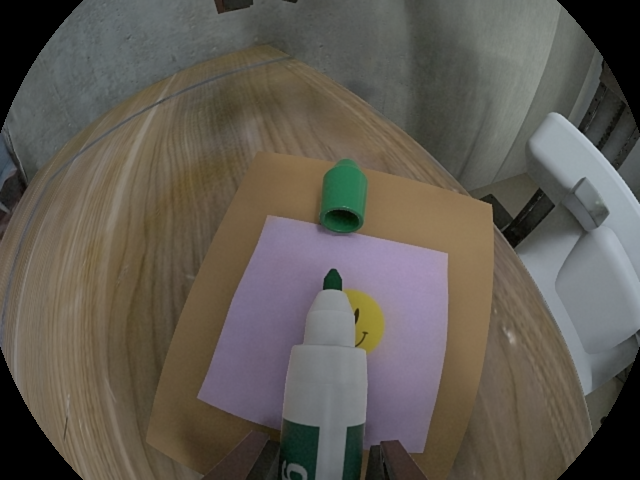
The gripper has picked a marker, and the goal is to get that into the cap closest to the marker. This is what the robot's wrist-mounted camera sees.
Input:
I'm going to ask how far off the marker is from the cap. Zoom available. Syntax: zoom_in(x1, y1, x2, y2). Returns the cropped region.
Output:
zoom_in(150, 140, 450, 440)
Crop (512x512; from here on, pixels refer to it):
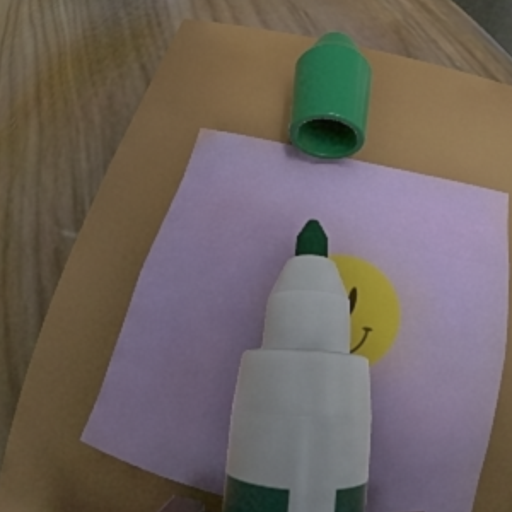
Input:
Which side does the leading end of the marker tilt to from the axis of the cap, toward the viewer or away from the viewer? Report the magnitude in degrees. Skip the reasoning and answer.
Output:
3 deg away
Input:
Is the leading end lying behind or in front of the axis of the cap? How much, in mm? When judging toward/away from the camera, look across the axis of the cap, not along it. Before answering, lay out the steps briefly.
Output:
Leading end at [313, 220], cap at [326, 138]
Gap along the axis ≈ 22.5 mm
Pushed straight in, it lands at [326, 109]
Its miss has a component of 28.8 px toward the viewer
Scale that way ≈ 3.17 px/mm
Offset = 28.8 / 3.17 = 9.1 mm
So: 9.1 mm in front
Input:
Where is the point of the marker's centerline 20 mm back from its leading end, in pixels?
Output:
[305, 350]
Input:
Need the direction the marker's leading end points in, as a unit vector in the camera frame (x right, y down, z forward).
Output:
[0.07, -0.83, 0.56]
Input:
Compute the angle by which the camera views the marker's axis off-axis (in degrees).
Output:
63
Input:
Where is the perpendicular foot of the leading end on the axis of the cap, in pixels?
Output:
[314, 242]
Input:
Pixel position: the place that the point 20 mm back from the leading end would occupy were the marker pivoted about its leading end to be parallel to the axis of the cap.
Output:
[295, 350]
